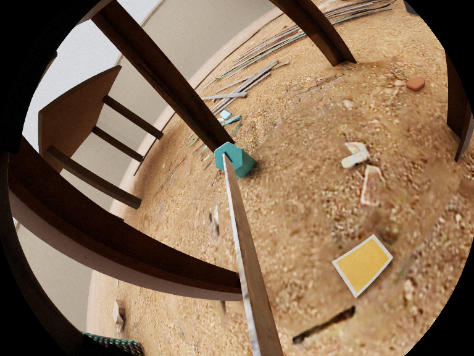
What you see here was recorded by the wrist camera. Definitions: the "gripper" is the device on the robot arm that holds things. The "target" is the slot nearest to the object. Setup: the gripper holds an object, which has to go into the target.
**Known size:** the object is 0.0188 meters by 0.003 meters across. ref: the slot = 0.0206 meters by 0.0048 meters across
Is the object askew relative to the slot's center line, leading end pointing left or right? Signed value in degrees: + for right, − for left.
-5
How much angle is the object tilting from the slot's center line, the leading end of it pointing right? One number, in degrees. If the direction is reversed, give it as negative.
-5
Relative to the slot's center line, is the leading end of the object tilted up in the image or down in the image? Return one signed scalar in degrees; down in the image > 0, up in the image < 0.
-10
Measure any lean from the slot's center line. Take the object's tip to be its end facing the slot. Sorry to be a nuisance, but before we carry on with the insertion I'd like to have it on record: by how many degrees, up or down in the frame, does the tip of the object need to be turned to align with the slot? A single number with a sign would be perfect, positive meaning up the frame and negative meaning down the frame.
-10°
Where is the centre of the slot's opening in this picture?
(228, 158)
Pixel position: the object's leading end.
(227, 159)
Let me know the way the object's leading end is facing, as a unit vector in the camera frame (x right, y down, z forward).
[-0.12, -0.44, 0.89]
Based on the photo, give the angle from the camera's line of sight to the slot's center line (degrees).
9°
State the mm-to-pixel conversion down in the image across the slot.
0.7
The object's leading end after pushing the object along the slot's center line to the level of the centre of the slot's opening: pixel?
(228, 156)
